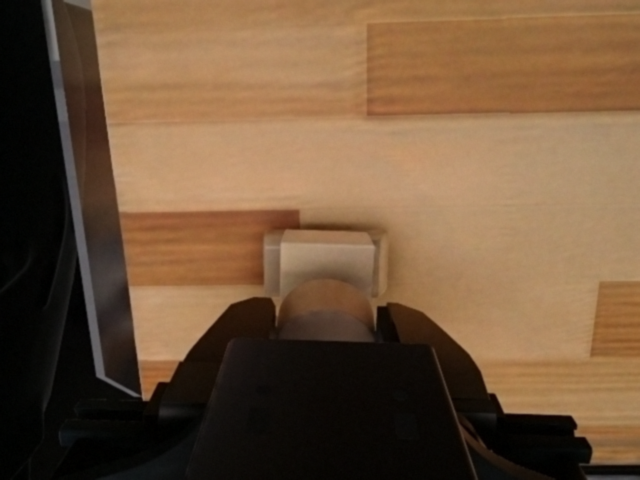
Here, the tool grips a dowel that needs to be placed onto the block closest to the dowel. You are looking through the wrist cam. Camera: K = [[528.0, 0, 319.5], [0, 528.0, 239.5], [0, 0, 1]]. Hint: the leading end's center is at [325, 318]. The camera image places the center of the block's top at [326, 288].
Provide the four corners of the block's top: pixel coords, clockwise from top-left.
[279, 241], [375, 245], [370, 333], [279, 329]
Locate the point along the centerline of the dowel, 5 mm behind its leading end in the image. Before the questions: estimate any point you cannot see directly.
[325, 329]
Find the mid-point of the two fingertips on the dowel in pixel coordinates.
[325, 333]
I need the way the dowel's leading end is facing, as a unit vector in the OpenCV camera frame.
[0.02, -0.47, 0.88]
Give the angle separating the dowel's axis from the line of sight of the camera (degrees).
36°
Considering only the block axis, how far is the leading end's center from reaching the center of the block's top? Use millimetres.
17.5 mm
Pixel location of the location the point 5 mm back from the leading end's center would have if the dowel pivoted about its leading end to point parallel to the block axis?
[325, 325]
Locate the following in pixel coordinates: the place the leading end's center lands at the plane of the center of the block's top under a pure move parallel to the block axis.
[327, 295]
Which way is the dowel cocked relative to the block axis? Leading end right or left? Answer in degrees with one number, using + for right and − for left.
-1
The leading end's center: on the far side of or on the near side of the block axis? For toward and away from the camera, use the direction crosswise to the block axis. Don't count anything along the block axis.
far side
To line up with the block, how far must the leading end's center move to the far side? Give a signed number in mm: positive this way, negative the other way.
-2.2
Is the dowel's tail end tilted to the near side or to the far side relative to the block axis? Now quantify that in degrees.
far side, 12°
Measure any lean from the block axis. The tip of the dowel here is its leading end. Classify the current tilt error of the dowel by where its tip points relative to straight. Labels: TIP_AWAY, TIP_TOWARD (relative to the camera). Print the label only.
TIP_TOWARD
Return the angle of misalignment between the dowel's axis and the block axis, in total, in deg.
12°
